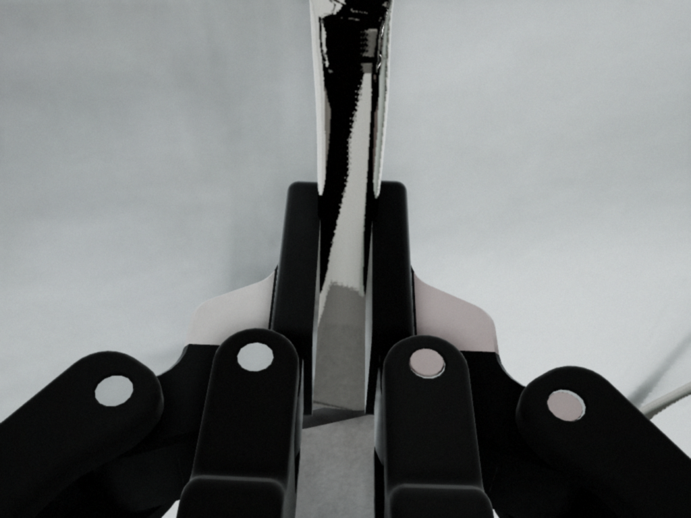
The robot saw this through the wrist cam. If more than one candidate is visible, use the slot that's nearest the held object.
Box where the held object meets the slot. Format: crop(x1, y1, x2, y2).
crop(210, 190, 500, 480)
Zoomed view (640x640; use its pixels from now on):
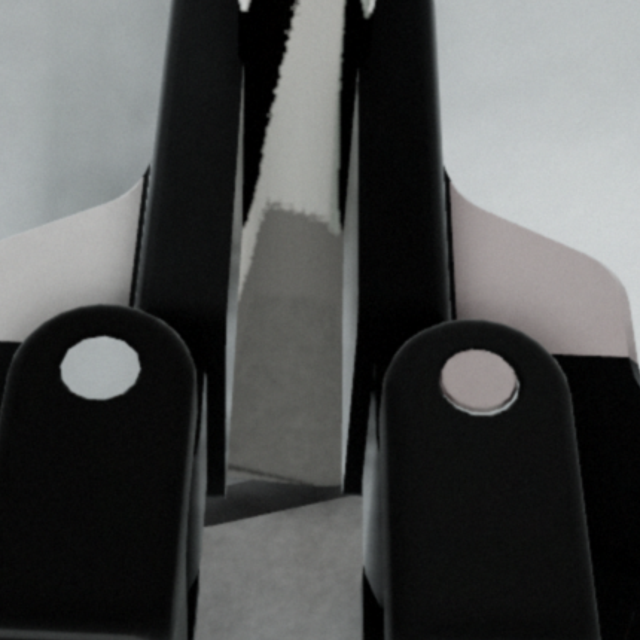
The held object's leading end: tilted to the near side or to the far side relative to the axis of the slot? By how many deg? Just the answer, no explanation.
Far side, 5°
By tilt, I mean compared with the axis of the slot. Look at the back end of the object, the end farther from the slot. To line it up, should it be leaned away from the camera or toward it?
Away
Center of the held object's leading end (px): (266, 475)
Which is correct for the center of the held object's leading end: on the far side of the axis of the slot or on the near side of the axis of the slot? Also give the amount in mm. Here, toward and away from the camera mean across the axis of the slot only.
Far side, 1.0 mm
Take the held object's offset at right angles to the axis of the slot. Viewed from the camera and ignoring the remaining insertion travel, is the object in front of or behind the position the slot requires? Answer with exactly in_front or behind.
behind
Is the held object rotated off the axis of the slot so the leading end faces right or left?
Left
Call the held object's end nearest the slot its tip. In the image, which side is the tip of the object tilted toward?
Left
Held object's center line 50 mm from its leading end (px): (274, 214)
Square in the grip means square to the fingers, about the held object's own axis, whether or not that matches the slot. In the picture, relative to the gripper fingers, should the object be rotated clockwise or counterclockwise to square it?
It should be rotated counterclockwise.
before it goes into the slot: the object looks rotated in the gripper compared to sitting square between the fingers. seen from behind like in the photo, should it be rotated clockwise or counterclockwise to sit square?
counterclockwise
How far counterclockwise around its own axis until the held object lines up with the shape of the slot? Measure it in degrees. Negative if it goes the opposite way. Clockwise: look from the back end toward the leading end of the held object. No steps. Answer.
17
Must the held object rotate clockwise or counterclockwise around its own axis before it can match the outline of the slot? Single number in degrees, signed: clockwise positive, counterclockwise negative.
-17
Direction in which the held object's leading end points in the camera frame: [-0.03, 0.60, 0.80]
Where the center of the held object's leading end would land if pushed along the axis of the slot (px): (269, 487)
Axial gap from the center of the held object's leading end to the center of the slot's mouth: 2.7 mm
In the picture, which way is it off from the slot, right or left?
left
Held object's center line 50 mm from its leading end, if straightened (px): (192, 193)
